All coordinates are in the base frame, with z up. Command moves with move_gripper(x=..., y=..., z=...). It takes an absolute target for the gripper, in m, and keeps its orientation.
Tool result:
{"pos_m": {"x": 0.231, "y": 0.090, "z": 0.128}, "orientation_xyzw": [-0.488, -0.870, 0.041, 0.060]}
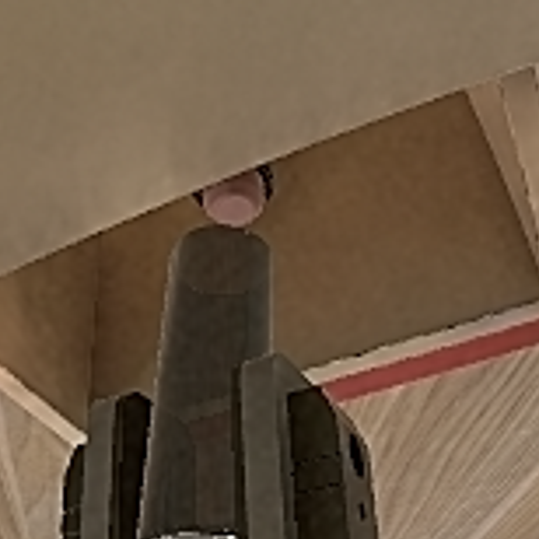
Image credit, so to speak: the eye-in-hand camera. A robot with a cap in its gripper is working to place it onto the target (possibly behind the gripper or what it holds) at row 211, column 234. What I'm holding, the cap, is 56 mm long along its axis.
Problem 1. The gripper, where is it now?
{"x": 0.231, "y": 0.090, "z": 0.128}
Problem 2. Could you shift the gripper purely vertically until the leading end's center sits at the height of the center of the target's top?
move_gripper(x=0.231, y=0.090, z=0.118)
